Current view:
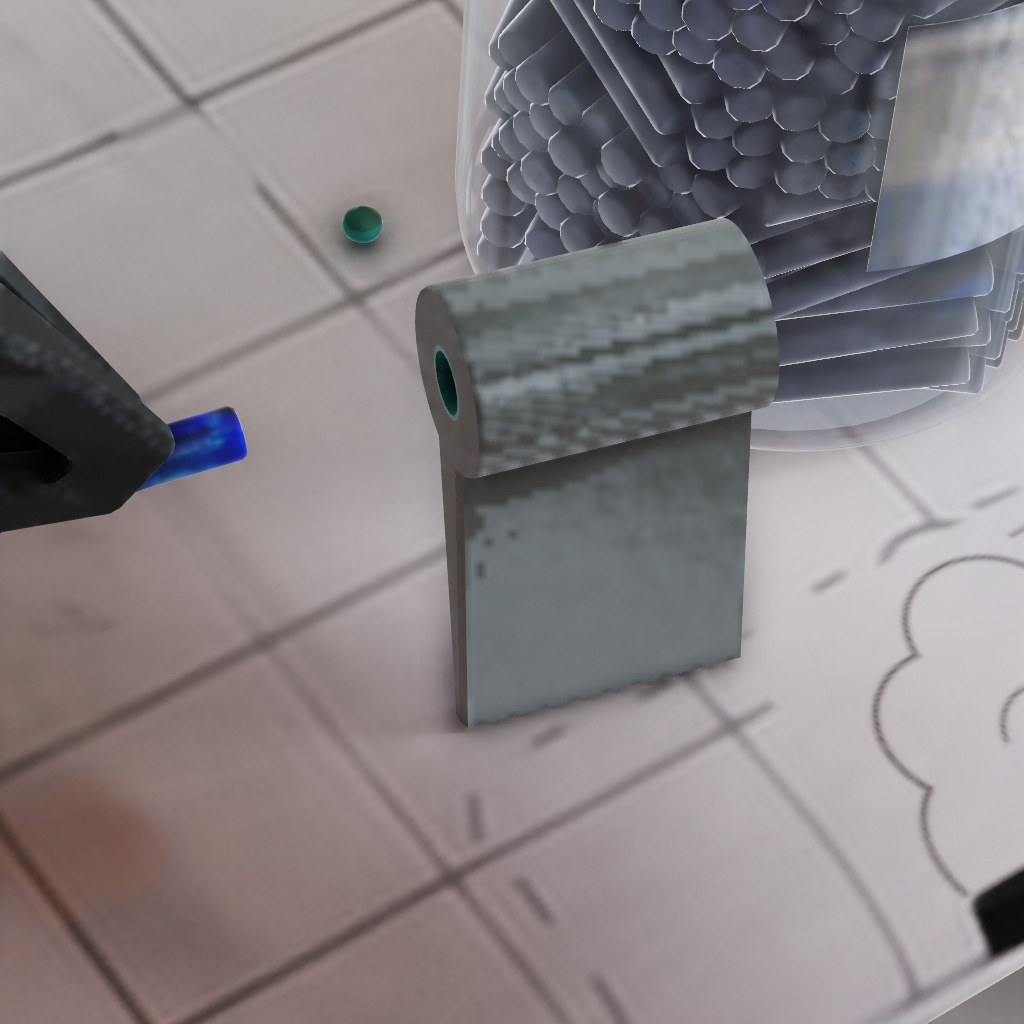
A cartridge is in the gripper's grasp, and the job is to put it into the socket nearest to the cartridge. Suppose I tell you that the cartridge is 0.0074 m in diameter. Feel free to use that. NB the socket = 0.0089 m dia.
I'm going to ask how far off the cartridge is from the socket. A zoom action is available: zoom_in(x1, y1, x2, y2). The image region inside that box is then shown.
zoom_in(140, 270, 580, 710)
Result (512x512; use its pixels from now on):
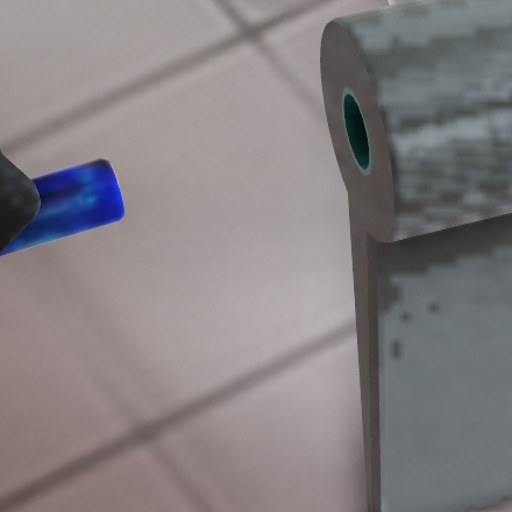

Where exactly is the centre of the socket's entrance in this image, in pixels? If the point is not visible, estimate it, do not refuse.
[356, 131]

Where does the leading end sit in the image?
[117, 187]

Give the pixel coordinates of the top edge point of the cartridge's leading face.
[107, 154]

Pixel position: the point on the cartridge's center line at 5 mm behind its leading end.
[74, 199]

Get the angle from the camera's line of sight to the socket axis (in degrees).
76

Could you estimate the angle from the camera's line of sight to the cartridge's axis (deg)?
84

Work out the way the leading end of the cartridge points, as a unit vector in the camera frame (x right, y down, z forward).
[0.94, -0.29, 0.16]

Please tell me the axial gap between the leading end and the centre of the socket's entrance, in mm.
30.5

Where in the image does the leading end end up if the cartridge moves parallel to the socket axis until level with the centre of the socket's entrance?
[374, 126]

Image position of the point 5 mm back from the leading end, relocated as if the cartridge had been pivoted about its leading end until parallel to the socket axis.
[74, 197]

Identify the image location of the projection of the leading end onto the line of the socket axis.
[102, 191]

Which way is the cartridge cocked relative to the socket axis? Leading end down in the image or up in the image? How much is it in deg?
3° up

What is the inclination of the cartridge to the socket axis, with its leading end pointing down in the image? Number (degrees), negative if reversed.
-3

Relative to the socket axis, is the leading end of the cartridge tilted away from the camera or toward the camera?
Toward

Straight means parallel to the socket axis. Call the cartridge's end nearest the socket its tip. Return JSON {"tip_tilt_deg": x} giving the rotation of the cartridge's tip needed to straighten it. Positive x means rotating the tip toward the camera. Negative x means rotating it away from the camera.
{"tip_tilt_deg": -5}

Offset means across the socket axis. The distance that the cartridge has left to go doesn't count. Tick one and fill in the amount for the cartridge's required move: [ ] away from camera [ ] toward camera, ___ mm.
Away from camera, 8.9 mm

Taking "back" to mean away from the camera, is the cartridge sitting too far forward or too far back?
too far forward
